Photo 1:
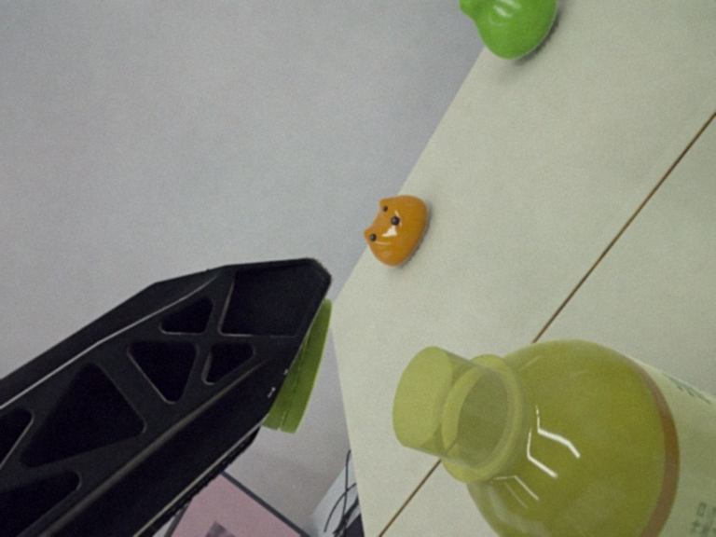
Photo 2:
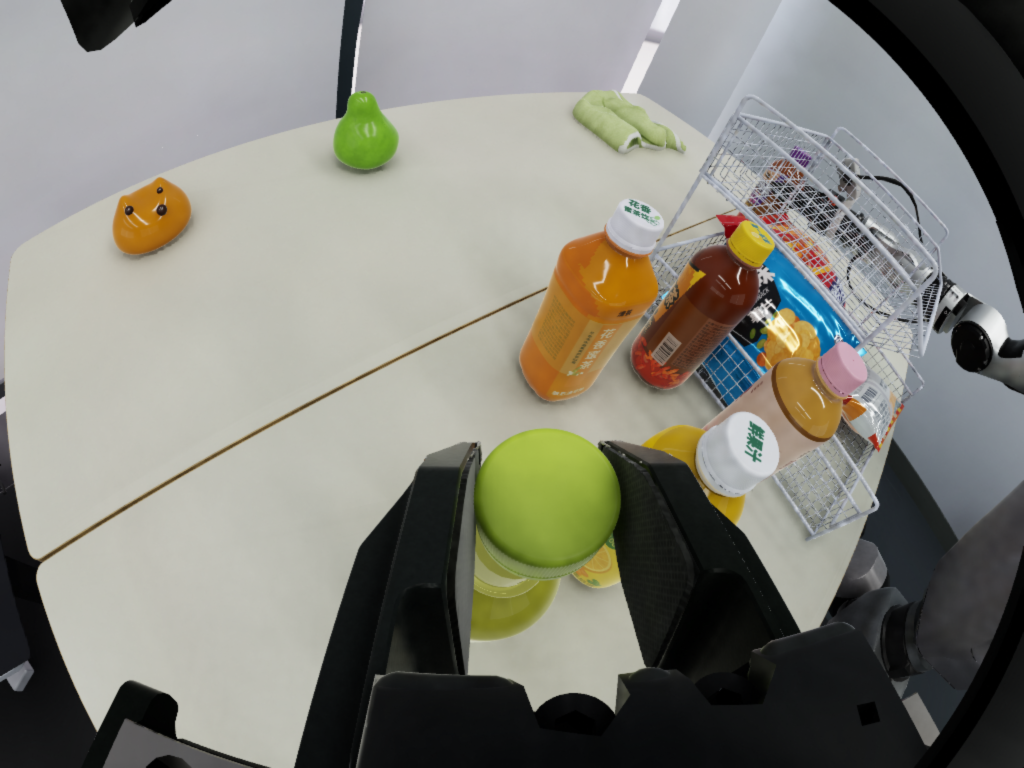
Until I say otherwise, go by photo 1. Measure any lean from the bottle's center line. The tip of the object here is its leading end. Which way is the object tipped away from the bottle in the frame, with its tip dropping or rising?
rising
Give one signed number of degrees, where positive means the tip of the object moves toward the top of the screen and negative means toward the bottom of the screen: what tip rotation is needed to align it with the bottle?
-4
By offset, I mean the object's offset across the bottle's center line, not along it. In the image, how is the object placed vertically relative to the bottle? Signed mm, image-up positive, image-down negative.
-2 mm
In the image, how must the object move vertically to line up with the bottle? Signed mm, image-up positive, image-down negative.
+2 mm
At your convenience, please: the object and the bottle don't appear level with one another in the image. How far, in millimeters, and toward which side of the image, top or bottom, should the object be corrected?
Toward the top, 2 mm
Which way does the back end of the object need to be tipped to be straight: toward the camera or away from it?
The back end needs to be tipped toward the camera.
